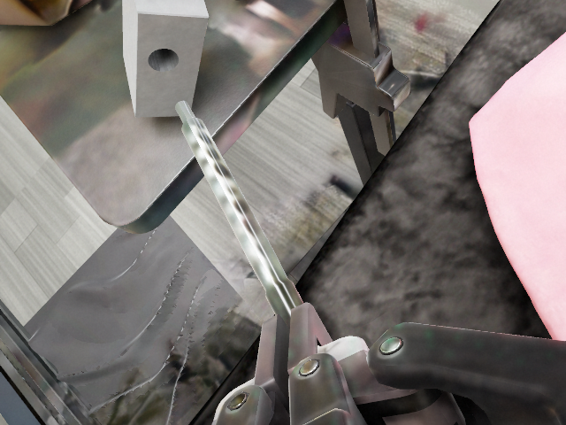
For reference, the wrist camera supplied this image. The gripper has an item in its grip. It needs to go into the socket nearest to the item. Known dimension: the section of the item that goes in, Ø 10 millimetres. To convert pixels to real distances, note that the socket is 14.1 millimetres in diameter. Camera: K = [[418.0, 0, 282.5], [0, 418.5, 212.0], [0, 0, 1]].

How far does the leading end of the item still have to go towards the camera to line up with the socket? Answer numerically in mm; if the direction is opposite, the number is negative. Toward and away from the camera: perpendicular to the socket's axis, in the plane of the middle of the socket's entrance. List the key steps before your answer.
Leading end at x=181, y=105, socket at x=163, y=60
Gap along the axis ≈ 28.4 mm
Pushed straight in, it lands at x=169, y=59
Its miss has a component of 0.3 px towards the camera
Scale that way ≈ 1.62 px/mm
Offset = 0.3 / 1.62 = 0.2 mm
=> -0.2
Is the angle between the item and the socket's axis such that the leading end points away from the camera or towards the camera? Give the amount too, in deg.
3 deg away
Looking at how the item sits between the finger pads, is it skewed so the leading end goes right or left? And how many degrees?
4 deg left
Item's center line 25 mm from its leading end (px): x=203, y=146
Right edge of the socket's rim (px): x=178, y=57
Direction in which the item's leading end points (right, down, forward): [-0.46, -0.79, 0.39]
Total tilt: 11 deg
